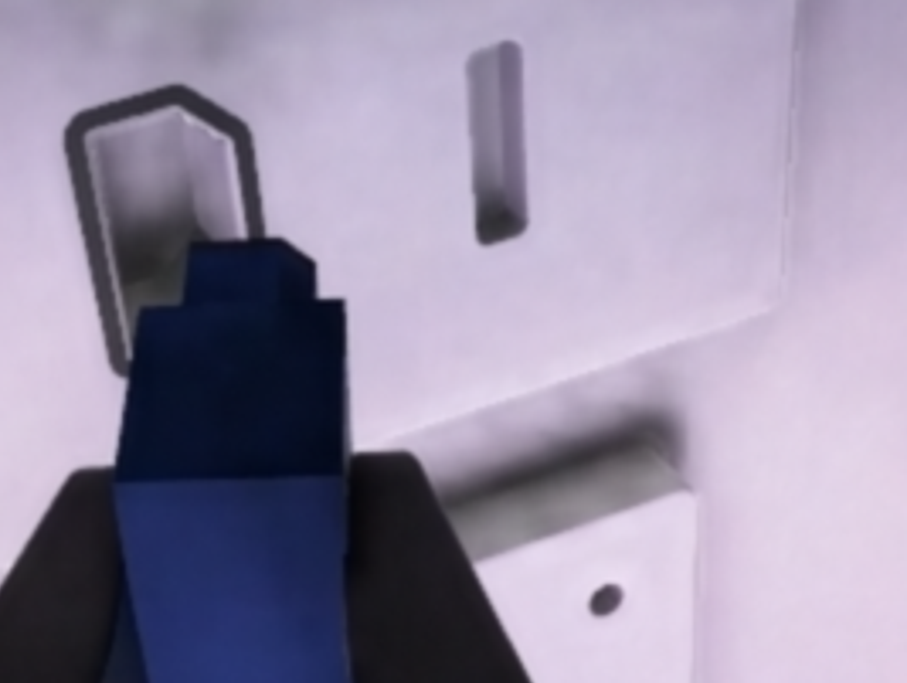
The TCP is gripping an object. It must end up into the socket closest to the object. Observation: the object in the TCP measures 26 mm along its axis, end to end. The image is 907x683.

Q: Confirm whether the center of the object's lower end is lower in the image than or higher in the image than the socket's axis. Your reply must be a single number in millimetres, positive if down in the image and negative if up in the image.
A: -0.2

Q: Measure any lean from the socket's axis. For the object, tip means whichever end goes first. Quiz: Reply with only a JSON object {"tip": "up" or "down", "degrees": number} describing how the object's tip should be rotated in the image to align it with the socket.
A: {"tip": "down", "degrees": 9}

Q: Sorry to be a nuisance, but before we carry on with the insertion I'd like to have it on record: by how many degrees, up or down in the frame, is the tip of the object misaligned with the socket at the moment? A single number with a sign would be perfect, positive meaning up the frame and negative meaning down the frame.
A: +9°

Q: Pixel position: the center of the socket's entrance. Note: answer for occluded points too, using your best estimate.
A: [176, 234]

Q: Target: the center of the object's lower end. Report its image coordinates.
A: [260, 343]

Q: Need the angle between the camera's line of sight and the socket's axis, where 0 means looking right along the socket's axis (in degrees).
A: 30

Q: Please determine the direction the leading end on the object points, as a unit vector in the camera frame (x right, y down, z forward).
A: [0.08, -0.69, 0.72]

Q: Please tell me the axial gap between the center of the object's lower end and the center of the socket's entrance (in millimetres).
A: 19.4

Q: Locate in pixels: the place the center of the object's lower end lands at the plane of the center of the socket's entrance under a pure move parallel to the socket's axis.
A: [167, 232]
